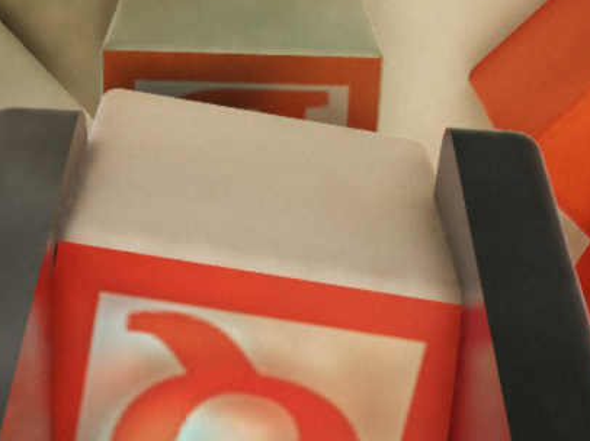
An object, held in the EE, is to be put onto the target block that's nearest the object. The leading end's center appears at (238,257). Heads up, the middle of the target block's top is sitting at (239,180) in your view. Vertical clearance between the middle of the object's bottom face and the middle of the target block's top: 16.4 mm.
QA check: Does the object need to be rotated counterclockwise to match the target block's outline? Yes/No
Yes
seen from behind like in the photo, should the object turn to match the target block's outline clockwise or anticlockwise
anticlockwise
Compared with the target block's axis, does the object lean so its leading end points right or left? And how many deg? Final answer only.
right, 0.1 degrees
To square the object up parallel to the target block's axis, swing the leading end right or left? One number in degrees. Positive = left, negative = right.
0.1
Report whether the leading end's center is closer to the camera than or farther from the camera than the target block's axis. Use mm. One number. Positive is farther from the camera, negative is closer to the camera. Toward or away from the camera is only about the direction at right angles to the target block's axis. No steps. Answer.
0.3
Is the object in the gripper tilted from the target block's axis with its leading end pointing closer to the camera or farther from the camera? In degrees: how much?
farther, 0.3 degrees
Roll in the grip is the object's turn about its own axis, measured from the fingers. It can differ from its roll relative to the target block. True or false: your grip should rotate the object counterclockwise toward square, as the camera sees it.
True
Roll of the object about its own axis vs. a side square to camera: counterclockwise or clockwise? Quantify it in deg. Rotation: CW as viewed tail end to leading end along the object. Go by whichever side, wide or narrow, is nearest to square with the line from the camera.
clockwise, 9.4 degrees
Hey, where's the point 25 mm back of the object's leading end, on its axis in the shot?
(235,418)
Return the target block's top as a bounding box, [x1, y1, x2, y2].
[98, 44, 386, 306]
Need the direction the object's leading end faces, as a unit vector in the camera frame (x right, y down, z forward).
[-0.02, -0.29, 0.96]
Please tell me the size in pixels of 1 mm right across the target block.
9.3
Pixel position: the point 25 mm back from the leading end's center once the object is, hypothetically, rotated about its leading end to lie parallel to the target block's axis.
(236,419)
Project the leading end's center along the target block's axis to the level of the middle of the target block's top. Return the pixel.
(239,183)
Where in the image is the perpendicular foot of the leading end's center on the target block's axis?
(237,254)
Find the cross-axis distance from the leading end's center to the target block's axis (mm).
0.3 mm
